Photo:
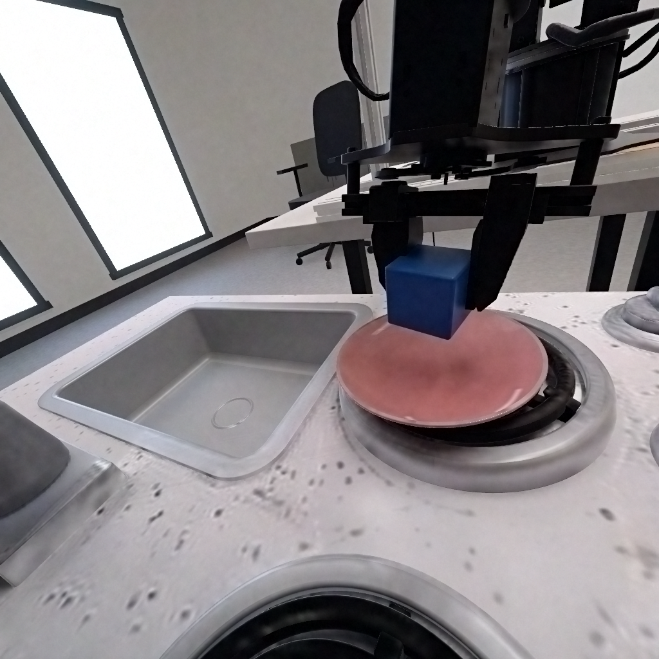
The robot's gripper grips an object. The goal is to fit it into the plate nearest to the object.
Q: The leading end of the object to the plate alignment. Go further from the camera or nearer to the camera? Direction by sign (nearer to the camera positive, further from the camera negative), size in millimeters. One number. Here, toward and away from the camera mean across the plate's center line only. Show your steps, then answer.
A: Leading end at (430,316), plate at (430,349)
Gap along the axis ≈ 19.1 mm
Pushed straight in, it lands at (432,348)
Its miss has a component of 1.0 px further from the camera
Scale that way ≈ 1.14 px/mm
Offset = 1.0 / 1.14 = 0.9 mm
Answer: 0.9

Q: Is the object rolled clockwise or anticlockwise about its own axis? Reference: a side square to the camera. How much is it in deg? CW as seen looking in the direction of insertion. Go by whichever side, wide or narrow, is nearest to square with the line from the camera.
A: Clockwise, 24°

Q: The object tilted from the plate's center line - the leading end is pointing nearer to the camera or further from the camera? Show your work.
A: If it were straight, the object would be seen about 60° from end-on
It's seen about 57° from end-on
Its top leans 60 - 57 = 3° nearer to the camera, so its leading end points further from the camera
Answer: Further

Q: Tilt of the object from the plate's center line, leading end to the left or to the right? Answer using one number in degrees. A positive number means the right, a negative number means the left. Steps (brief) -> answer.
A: Leading end at (430,316)
20 mm back along its center line: (431,278)
If it were straight, that would be at (427,277)
The difference has a component of 4.3 px to the right
At about 2.36 px/mm, that's 4.3 / 2.36 = 1.8 mm
Its top leans asin(1.8 / 20) = 5° that way, so its leading end points to the left
Answer: -5

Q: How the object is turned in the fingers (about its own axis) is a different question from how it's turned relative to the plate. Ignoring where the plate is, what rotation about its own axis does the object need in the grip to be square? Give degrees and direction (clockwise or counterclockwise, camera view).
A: 8° counterclockwise

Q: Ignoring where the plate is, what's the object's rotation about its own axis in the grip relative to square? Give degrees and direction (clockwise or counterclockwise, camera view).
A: 8° clockwise

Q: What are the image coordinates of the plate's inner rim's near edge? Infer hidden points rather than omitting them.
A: (435,420)

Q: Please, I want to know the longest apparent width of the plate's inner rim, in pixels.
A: 200 px

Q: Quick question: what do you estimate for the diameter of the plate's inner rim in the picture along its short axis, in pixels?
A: 114 px

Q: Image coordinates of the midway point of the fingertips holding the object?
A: (436,300)

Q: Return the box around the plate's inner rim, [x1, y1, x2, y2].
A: [341, 306, 540, 420]

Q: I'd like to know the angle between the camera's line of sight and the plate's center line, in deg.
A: 54°

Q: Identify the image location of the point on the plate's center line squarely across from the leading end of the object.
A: (427,317)
